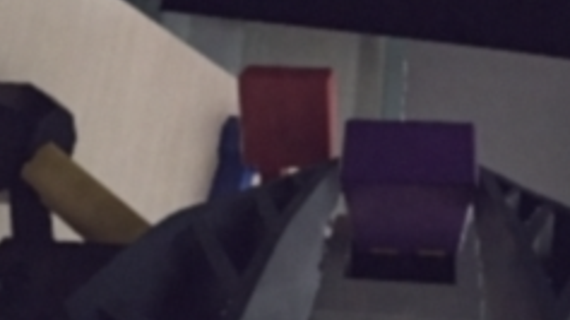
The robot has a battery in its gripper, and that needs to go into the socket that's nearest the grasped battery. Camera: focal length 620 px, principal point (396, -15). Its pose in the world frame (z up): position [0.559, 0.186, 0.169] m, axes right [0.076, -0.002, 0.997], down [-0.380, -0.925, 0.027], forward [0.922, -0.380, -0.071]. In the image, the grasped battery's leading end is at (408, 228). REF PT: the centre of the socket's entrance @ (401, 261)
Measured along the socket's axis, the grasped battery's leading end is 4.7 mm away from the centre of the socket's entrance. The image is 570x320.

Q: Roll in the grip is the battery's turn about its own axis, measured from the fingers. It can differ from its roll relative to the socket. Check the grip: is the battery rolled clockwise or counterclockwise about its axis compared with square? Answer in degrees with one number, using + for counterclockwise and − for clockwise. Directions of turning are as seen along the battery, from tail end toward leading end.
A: 1
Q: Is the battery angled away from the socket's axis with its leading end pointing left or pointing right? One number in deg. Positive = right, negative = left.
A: 0
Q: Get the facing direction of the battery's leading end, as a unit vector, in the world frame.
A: [0.52, -0.86, -0.03]
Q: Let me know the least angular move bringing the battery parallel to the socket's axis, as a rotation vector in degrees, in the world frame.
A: [-2, 0, -37]
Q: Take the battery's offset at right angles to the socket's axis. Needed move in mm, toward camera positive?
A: 5 mm
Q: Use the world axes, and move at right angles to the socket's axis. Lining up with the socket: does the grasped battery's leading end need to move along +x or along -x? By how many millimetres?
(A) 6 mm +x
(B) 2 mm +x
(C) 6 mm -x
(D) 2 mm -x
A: C
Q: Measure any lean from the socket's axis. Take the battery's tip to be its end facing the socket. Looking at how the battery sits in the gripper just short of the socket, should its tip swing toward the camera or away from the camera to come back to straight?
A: Its tip should swing 37° toward the camera.
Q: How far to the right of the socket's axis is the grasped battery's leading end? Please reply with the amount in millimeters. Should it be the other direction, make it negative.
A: 2
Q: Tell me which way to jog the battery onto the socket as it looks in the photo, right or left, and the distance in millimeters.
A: Left, 2 millimeters
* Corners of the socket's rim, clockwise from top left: (351, 238), (455, 244), (456, 285), (342, 278)
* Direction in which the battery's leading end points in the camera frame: [0.02, 0.59, 0.80]
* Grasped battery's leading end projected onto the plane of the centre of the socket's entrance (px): (408, 245)
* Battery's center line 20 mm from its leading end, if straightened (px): (409, 153)
